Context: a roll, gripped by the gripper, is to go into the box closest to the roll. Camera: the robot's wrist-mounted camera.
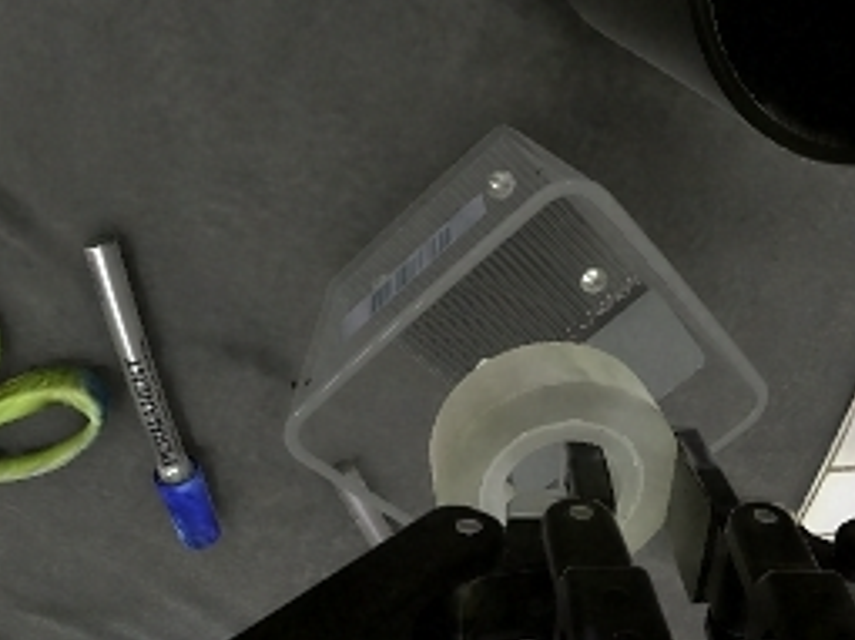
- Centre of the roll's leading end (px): (550, 444)
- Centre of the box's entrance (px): (544, 422)
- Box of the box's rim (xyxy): [283, 178, 768, 583]
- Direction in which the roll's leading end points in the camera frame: [-0.14, -0.45, 0.88]
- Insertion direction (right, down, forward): [-0.19, -0.59, 0.79]
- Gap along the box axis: 20 mm
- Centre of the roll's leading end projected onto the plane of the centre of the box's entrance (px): (531, 392)
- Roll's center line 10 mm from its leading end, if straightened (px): (561, 474)
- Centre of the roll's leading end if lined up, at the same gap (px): (564, 474)

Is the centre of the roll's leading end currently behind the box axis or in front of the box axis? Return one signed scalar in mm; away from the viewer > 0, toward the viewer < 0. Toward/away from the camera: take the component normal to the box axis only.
-11

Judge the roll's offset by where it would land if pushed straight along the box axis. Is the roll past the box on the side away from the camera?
No

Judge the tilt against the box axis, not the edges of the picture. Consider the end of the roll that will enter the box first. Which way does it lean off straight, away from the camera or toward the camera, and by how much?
Away from the camera, 10°

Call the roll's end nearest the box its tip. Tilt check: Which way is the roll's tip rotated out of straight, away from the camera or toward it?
The tip is rotated 10° away from the camera.
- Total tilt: 10 degrees
